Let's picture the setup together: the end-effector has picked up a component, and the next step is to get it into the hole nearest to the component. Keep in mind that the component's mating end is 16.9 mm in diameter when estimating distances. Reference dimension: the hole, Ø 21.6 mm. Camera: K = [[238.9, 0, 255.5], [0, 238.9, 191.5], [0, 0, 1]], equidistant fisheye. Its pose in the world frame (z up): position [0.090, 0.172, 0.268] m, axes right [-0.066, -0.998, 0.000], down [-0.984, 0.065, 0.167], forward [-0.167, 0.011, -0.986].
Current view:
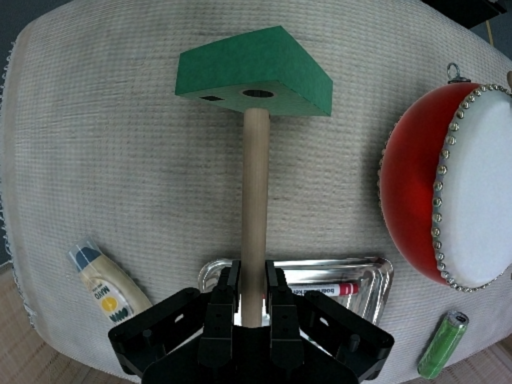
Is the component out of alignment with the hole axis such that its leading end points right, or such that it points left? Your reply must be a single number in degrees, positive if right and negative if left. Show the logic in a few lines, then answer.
Leading end at [257, 109]
50 mm back along its center line: [255, 186]
If it were straight, that would be at [250, 186]
The difference has a component of 4.3 px right
At about 1.54 px/mm, that's 4.3 / 1.54 = 2.8 mm
Its back end leans asin(2.8 / 50) = 3° that way, so its leading end points left
=> -3
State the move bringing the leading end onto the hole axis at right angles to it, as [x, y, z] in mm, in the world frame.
[0.1, 0.4, -9.7]
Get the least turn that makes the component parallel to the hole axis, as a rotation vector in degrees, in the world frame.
[0, 0, -3]
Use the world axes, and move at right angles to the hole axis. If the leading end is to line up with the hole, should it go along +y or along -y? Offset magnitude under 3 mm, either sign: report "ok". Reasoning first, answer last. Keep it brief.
Move right ≈ -0.3 mm, along [-0.15, -0.99, -0.01]
Move farther from the camera ≈ 9.7 mm, along [0.00, 0.01, -1.00]
y: -0.3 × -0.99 + 9.7 × 0.01 = 0.4 mm
=> ok
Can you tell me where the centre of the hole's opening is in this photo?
[258, 93]
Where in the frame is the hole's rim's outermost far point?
[257, 97]
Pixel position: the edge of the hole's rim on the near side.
[258, 89]
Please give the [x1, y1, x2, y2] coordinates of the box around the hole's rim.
[242, 89, 273, 97]
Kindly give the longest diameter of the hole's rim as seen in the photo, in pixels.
31 px
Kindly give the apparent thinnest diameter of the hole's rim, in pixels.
7 px
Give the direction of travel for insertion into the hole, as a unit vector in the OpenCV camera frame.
[0.08, -0.98, -0.17]
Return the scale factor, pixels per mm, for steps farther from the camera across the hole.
0.3
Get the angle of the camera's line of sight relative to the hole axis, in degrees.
76 degrees
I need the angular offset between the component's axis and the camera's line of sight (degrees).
80 degrees
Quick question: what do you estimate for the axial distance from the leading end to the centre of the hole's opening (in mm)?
12.9 mm
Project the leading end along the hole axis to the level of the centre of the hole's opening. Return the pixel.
[258, 90]
